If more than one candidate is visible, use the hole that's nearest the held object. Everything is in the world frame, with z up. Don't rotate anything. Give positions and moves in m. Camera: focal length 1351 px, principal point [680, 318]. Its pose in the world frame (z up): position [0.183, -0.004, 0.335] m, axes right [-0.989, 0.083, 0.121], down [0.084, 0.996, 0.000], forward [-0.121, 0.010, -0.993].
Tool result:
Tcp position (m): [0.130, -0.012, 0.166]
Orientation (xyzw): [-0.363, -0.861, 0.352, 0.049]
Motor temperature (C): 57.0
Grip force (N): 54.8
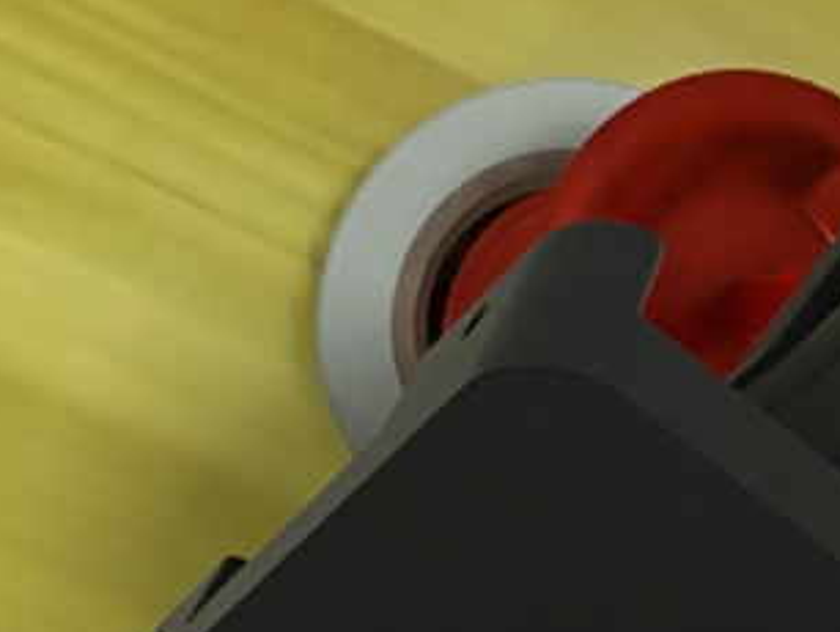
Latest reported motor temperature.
57.0 C
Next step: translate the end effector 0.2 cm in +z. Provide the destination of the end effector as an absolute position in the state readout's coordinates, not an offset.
[0.130, -0.012, 0.168]
